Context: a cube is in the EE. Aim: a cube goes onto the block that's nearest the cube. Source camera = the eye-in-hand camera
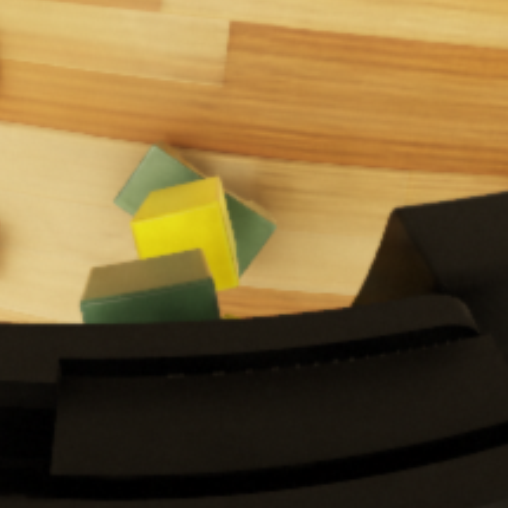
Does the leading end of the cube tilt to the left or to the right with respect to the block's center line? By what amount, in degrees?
Left, 6°
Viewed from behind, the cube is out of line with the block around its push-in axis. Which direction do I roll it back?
Counterclockwise
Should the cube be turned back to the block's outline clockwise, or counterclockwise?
counterclockwise
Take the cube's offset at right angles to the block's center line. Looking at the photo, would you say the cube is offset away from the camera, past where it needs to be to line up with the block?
Yes
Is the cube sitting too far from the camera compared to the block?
Yes
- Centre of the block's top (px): (184, 254)
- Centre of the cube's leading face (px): (156, 309)
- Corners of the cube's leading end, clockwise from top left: (88, 266), (202, 246), (221, 347), (111, 367)
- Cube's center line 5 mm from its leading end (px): (156, 315)
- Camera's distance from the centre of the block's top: 20.7 cm
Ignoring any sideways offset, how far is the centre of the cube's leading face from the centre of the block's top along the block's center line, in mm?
Can't tell exactly when looking along the axis: about 27 to 48 mm. A side view would help.
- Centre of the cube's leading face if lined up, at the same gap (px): (176, 289)
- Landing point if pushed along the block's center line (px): (167, 272)
